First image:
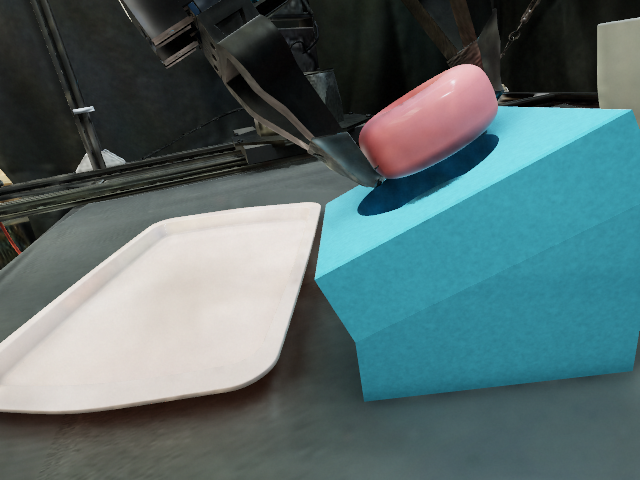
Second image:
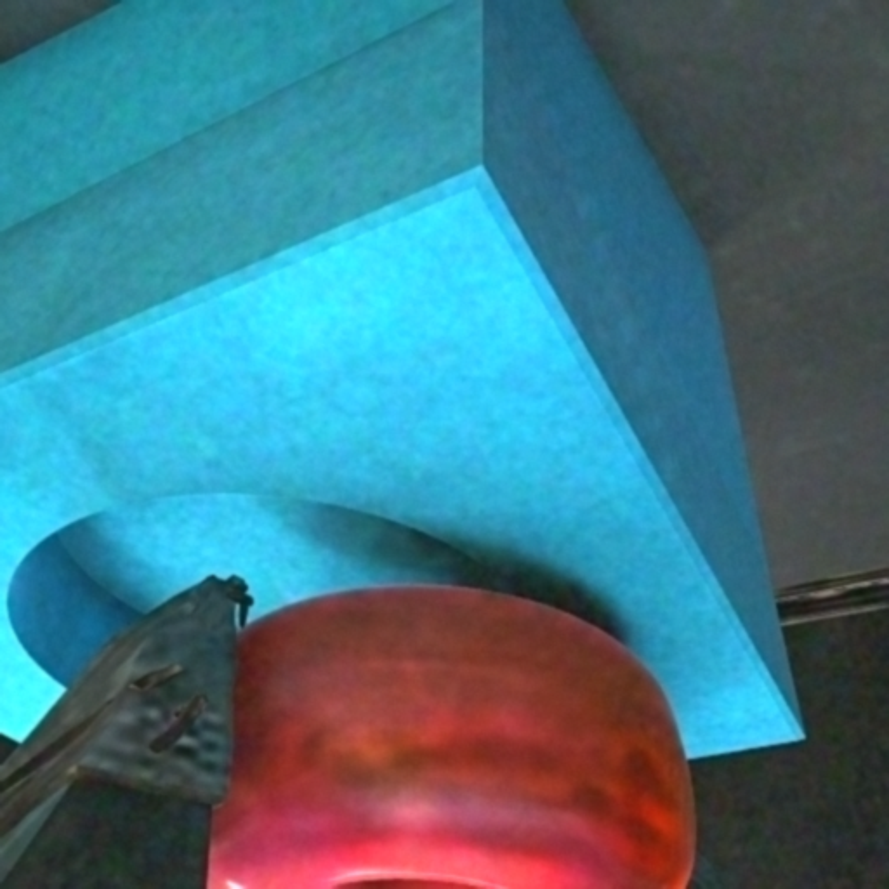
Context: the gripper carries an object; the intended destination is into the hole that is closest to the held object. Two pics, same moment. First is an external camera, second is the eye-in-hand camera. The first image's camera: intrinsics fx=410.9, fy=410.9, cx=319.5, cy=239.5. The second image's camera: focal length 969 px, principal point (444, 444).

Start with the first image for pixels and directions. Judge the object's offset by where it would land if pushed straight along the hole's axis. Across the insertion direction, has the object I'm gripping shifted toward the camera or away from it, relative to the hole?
It has shifted away from the camera.
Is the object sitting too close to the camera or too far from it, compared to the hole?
Too far
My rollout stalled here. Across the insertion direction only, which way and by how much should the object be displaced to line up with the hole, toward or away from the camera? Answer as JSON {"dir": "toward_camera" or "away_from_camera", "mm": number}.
{"dir": "toward_camera", "mm": 15.9}
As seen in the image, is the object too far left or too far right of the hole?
Too far right
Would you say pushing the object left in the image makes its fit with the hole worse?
No
